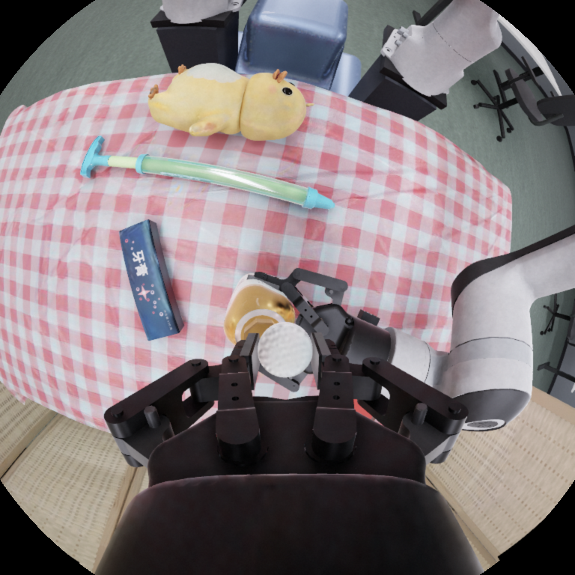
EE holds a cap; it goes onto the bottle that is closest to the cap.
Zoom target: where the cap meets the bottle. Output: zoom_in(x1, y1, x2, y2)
zoom_in(210, 280, 340, 410)
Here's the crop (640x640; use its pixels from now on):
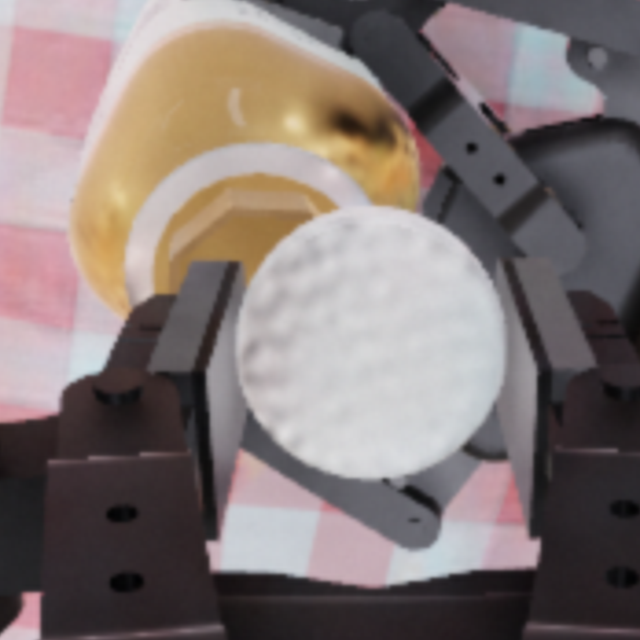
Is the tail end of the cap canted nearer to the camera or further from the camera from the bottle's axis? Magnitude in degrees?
Nearer, 15°
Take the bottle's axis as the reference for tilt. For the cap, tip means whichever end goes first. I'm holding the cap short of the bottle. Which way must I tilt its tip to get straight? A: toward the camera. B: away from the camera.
A
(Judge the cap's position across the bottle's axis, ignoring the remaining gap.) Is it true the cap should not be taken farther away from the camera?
Yes
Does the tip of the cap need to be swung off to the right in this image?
No.
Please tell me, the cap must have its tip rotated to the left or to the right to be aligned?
To the left.
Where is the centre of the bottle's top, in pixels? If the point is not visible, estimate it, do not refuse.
(263, 299)
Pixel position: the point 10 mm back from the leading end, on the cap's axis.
(371, 346)
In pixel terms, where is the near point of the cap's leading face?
(337, 210)
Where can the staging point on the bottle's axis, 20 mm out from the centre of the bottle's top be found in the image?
(274, 353)
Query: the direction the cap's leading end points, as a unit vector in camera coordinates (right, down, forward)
[-0.01, 0.07, 1.00]
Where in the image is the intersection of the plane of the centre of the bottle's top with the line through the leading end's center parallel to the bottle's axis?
(355, 295)
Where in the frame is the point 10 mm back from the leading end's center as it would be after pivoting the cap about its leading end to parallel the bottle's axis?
(383, 362)
